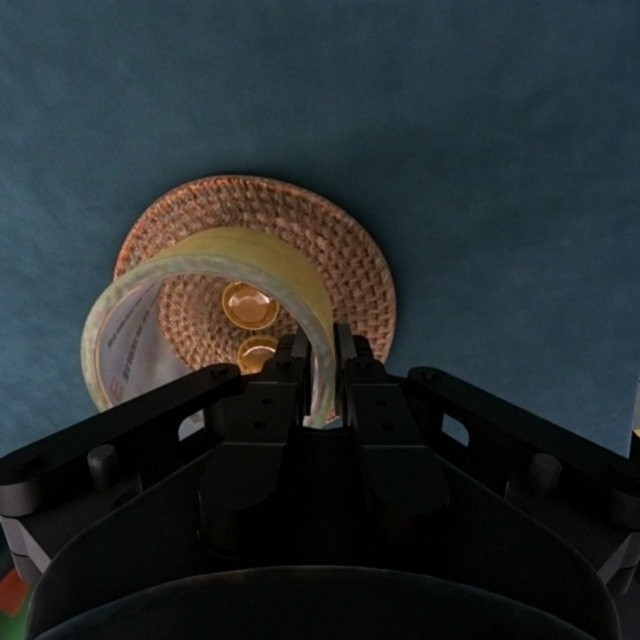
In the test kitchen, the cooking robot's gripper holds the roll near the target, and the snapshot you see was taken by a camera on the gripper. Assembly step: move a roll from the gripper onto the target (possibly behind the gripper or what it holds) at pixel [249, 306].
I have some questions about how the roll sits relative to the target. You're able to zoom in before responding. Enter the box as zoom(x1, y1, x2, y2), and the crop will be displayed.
zoom(120, 150, 430, 460)
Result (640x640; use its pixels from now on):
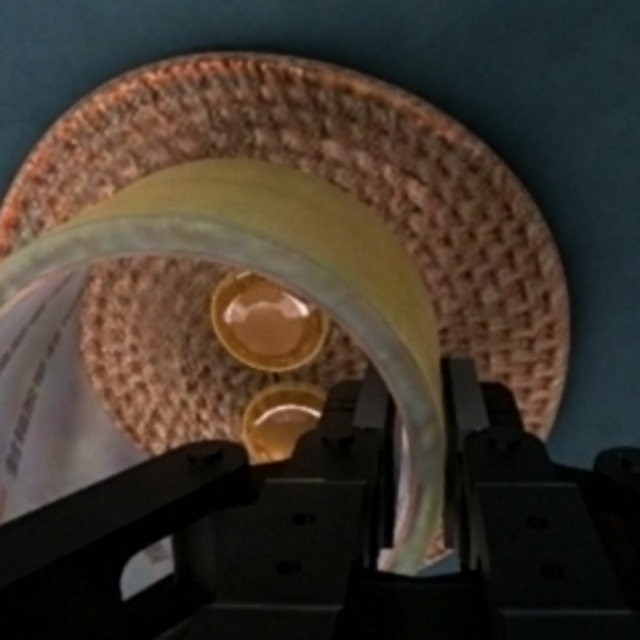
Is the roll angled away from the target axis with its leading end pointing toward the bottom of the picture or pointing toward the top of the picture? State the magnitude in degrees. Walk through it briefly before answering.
Leading end at [247, 352]
30 mm back along its center line: [216, 412]
If it were straight, that would be at [206, 418]
The difference has a component of 6.3 px toward the top of the picture
At about 4.4 px/mm, that's 6.3 / 4.4 = 1.4 mm
Its rear end leans asin(1.4 / 30) = 3° that way, so its leading end points toward the bottom of the picture
Answer: down, 3 degrees
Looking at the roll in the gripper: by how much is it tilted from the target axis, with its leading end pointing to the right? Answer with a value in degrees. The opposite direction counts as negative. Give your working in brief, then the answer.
Leading end at [247, 352]
30 mm back along its center line: [216, 412]
If it were straight, that would be at [206, 418]
The difference has a component of 11.5 px to the right
At about 4.94 px/mm, that's 11.5 / 4.94 = 2.3 mm
Its rear end leans asin(2.3 / 30) = 4° that way, so its leading end points to the left
Answer: -4
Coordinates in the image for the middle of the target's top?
[266, 323]
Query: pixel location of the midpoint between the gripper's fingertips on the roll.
[420, 416]
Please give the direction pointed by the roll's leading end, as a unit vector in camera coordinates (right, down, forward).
[0.00, -0.39, 0.92]
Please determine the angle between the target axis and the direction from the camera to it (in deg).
28 degrees
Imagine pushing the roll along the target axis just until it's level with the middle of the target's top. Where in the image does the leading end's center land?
[265, 323]
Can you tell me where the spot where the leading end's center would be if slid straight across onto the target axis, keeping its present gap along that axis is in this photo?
[248, 352]
